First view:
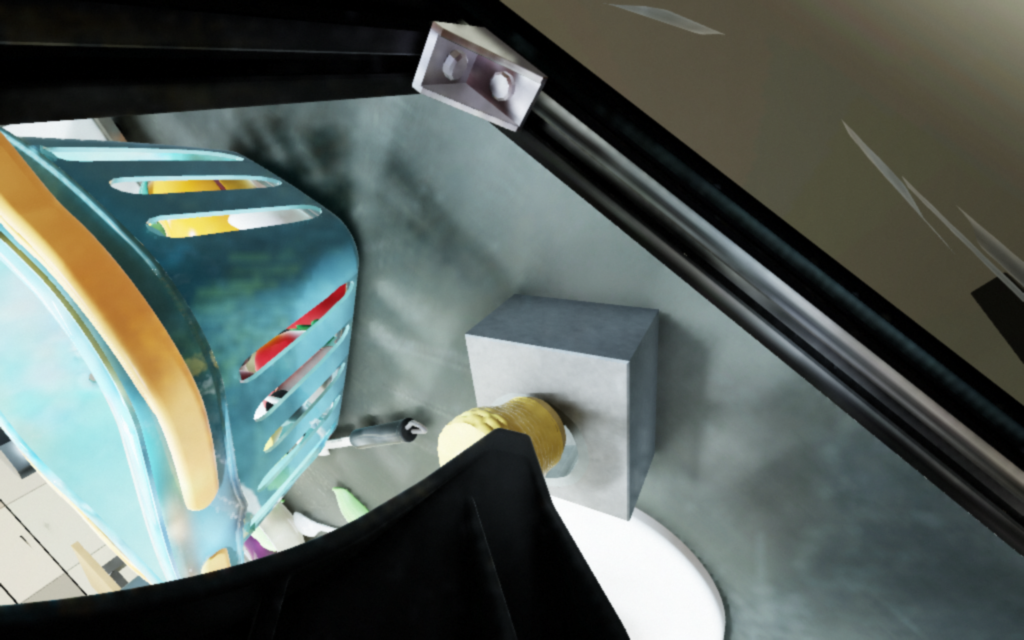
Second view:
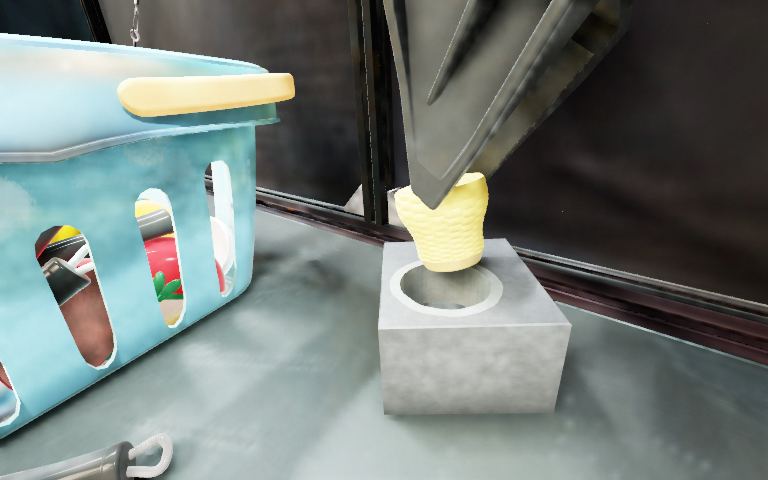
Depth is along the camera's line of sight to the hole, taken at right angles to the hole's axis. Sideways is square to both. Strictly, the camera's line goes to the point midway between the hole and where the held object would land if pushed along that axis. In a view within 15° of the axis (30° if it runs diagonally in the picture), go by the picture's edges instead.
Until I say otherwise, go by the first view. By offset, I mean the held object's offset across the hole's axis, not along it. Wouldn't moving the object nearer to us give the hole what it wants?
No

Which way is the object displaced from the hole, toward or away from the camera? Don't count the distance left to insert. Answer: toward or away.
toward

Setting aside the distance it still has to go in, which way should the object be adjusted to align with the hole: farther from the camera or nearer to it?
Farther

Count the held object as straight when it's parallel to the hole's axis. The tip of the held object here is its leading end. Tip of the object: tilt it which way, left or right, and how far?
12.9° to the left
